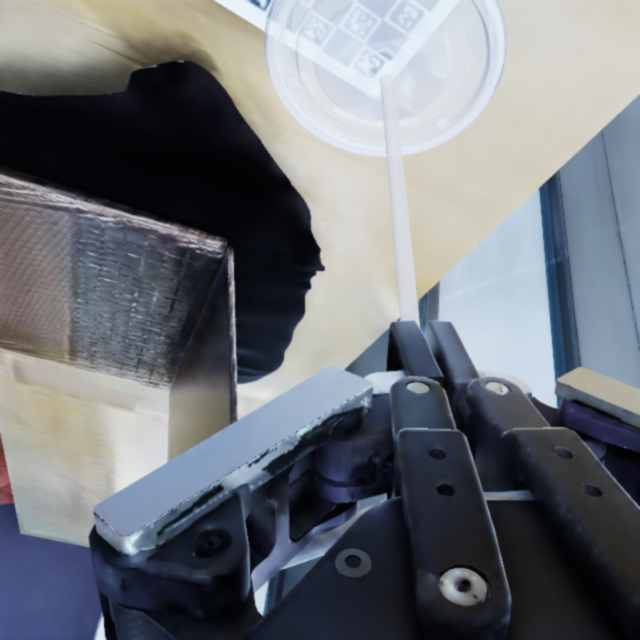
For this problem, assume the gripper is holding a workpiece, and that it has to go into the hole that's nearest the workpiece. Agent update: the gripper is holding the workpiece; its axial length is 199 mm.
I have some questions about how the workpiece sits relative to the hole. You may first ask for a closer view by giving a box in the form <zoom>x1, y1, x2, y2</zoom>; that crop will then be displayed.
<zoom>330, 40, 440, 150</zoom>
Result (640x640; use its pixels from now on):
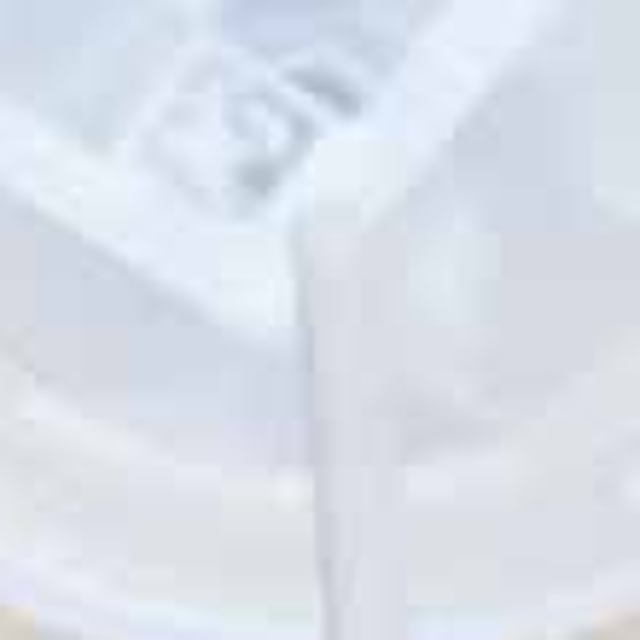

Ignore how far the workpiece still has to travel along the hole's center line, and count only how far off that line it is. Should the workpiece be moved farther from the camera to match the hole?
No

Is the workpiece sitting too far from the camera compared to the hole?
Yes

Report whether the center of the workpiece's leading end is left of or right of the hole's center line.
right

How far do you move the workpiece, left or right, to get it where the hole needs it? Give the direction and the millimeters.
4 mm left

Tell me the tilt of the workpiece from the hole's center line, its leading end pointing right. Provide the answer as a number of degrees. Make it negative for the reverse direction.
-7

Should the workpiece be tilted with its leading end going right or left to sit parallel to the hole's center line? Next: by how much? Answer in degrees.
7° right

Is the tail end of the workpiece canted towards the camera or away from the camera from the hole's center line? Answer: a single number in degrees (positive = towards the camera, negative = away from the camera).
0
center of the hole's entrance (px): (283,161)
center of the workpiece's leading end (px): (332,229)
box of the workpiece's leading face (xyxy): [291, 193, 374, 265]
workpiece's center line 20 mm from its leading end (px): (349,407)
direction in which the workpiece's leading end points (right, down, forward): [0.00, -0.84, 0.54]
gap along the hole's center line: 4 mm
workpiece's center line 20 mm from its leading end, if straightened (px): (312,407)
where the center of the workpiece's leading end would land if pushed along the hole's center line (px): (336,194)
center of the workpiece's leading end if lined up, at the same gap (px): (278,196)
